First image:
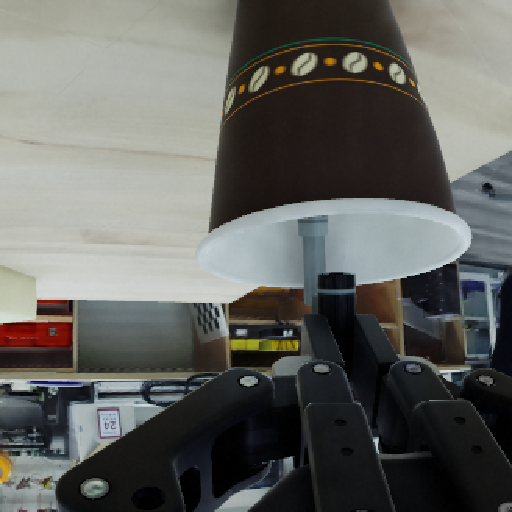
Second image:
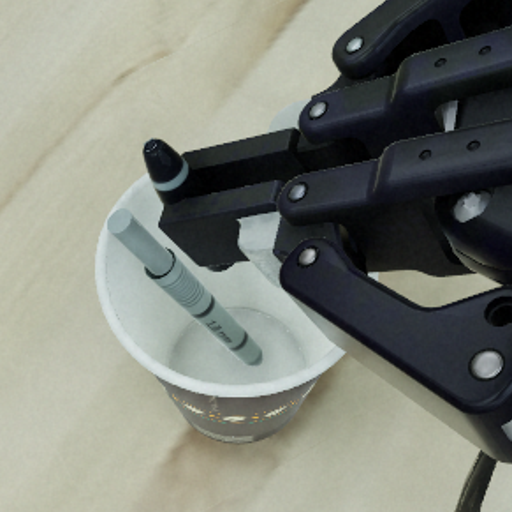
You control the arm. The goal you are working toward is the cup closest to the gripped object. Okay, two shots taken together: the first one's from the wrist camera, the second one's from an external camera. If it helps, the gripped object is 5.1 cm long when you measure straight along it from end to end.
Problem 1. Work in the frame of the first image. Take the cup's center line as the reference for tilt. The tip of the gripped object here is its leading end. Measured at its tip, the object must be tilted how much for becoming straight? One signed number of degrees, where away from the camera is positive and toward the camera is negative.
+18°
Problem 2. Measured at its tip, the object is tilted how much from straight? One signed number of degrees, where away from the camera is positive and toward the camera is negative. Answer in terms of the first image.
-18°
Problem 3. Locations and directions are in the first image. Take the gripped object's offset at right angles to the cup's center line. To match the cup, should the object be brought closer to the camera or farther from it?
Closer
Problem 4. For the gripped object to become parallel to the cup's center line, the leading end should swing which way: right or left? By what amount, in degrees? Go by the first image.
left, 3°
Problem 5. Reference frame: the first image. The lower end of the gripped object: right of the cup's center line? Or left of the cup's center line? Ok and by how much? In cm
right, 0.01 cm
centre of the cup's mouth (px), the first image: (334, 258)
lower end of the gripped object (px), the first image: (336, 273)
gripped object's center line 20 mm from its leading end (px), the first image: (336, 333)
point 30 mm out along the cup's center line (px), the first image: (340, 352)
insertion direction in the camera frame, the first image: [-0.04, -0.99, 0.12]
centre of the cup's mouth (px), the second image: (235, 260)
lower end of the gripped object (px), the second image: (220, 254)
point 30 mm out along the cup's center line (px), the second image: (233, 207)
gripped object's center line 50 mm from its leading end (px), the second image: (153, 148)
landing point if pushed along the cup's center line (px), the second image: (221, 260)
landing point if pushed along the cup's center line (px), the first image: (335, 262)
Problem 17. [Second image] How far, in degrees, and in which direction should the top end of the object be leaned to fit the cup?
17° to the right
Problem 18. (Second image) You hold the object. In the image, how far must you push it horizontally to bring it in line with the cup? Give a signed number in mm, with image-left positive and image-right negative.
-4.4 mm
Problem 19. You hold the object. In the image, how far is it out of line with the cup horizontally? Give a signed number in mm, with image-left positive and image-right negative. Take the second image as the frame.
+4.4 mm
